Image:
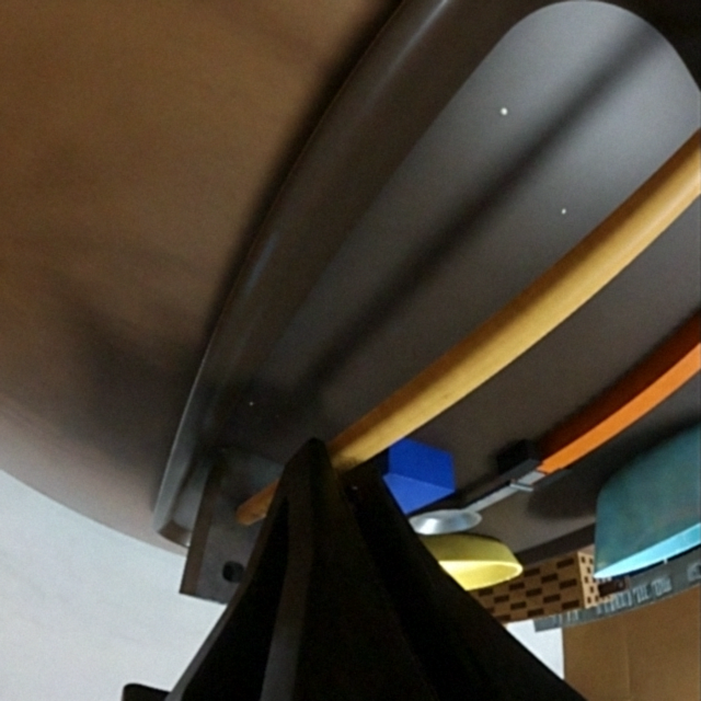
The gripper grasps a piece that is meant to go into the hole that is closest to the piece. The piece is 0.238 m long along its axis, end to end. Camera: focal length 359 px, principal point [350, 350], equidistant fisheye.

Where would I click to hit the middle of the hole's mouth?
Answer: [245, 508]

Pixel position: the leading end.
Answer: [243, 515]

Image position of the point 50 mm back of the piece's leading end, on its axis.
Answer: [305, 477]

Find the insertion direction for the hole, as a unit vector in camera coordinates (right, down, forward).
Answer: [-0.56, 0.56, 0.61]

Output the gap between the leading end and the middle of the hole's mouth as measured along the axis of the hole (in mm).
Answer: 1 mm

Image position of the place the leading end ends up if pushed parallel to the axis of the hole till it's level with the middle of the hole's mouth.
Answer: [243, 516]

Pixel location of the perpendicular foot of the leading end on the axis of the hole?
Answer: [246, 508]

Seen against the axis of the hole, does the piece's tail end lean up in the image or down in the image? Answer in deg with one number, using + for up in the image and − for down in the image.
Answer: 1

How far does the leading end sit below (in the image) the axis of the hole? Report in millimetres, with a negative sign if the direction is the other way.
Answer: 3
